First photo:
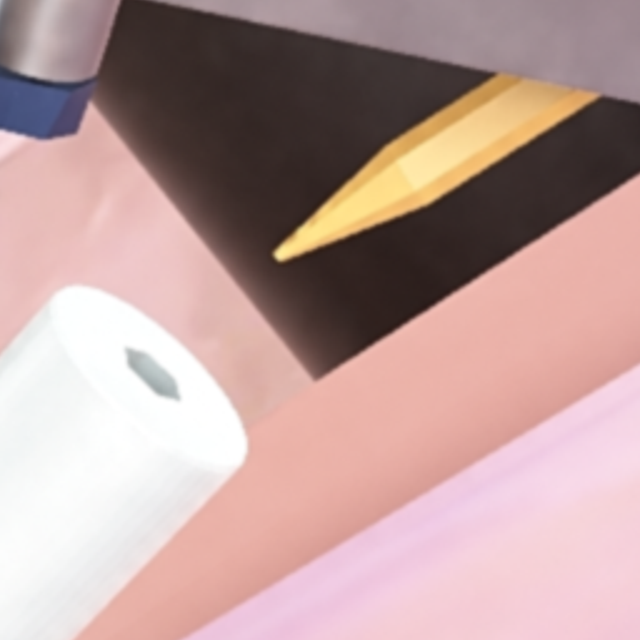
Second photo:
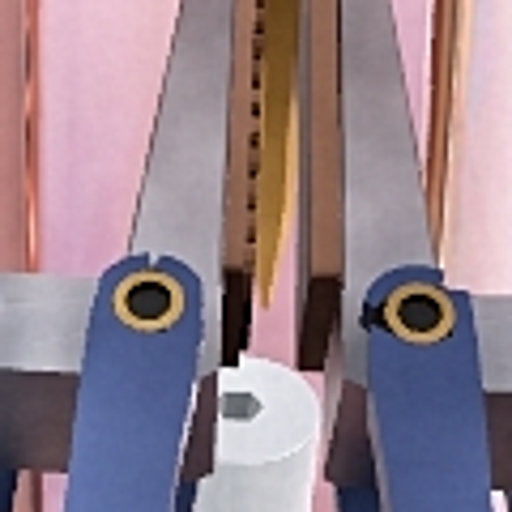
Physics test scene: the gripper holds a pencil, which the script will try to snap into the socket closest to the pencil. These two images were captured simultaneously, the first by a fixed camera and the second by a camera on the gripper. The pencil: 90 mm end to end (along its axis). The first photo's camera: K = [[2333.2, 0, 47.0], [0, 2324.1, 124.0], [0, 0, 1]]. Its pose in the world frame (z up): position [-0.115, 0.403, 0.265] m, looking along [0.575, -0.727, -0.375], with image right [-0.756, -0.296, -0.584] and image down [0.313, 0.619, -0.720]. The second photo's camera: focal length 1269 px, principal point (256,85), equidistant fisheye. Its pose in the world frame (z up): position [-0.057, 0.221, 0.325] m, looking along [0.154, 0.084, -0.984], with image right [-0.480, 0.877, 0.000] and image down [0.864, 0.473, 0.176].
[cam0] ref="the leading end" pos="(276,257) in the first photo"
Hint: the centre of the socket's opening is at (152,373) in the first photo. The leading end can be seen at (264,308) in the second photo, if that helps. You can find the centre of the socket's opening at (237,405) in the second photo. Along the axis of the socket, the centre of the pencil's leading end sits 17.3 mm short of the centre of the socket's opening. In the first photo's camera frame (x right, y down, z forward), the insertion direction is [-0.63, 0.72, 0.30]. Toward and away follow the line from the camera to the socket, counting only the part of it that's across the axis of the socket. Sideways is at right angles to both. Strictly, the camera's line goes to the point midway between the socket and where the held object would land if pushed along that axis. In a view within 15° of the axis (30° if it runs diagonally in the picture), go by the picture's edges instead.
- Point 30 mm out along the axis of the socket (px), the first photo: (365,145)
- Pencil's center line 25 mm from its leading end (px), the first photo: (513,107)
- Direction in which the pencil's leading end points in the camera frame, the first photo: [-0.82, 0.54, 0.20]
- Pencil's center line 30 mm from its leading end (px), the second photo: (276,87)
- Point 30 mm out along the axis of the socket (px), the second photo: (249,227)
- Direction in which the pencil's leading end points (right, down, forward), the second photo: [-0.05, 0.99, 0.16]
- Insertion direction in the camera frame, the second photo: [-0.06, 0.90, 0.43]
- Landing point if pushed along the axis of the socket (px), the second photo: (257,407)
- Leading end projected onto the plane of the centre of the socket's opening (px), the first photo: (154,388)
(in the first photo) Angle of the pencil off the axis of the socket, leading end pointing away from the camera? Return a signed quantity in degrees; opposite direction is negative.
-7
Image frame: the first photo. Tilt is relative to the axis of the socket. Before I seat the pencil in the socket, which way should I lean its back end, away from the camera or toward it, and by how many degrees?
Toward the camera, by 7 degrees.
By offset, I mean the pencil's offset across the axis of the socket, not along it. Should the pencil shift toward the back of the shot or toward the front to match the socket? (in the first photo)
Toward the back
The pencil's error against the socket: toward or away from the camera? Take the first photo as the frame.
Toward
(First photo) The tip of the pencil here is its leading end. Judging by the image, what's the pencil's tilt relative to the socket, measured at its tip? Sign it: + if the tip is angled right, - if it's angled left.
-14°
